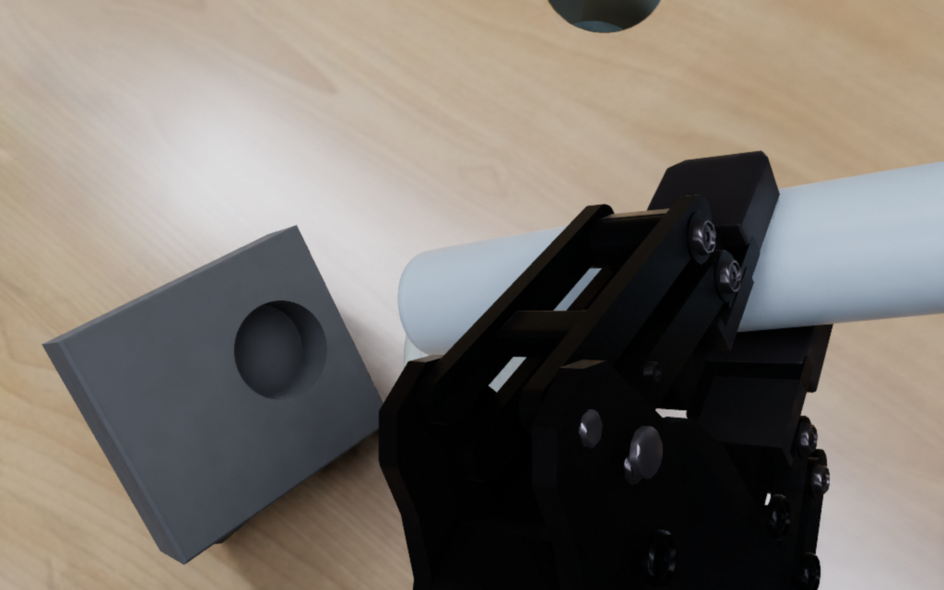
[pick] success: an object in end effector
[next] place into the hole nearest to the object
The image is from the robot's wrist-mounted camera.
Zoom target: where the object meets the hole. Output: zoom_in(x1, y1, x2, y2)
zoom_in(210, 130, 580, 500)
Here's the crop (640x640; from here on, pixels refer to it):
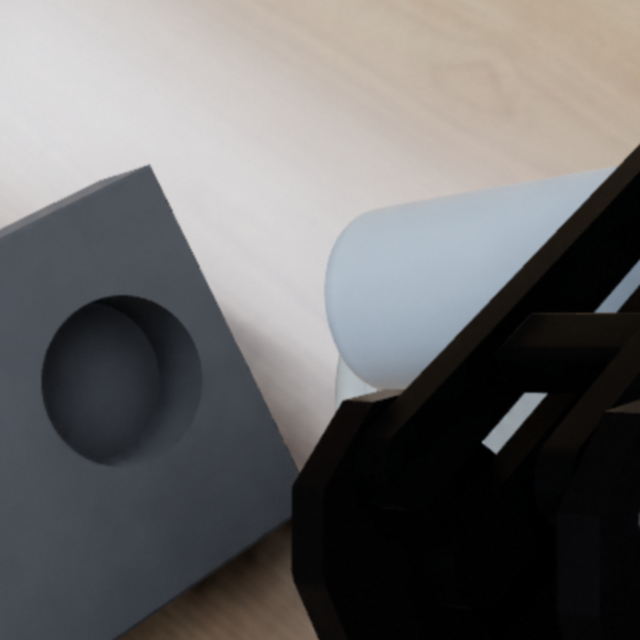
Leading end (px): [381, 301]
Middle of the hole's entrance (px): [124, 380]
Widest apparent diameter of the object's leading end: 183 px
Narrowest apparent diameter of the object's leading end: 116 px
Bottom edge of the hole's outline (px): [130, 466]
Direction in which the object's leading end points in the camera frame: [-0.80, 0.11, 0.59]
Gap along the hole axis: 84 mm
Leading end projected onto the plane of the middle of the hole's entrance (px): [120, 331]
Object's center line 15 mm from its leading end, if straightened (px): [448, 294]
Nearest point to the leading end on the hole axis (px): [386, 368]
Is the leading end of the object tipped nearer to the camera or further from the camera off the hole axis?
Nearer
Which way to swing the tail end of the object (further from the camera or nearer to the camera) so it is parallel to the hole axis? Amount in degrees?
Nearer, 17 deg
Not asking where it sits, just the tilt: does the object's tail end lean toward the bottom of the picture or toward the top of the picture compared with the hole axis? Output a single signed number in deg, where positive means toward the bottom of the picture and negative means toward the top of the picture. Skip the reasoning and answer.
-2
